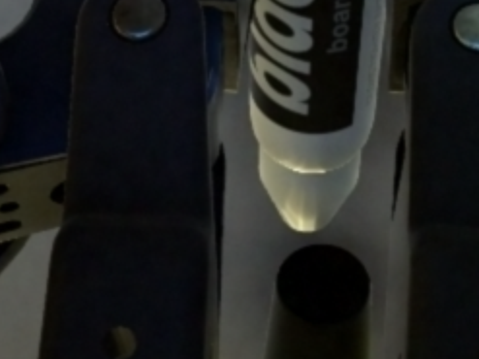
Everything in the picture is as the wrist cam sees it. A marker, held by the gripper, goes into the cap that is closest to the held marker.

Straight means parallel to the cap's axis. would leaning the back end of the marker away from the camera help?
yes
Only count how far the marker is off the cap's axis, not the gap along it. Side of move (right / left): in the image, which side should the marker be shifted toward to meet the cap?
Right
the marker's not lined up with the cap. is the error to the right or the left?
to the left
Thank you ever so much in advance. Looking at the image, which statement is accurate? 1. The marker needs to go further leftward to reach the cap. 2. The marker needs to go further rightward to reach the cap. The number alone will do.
2
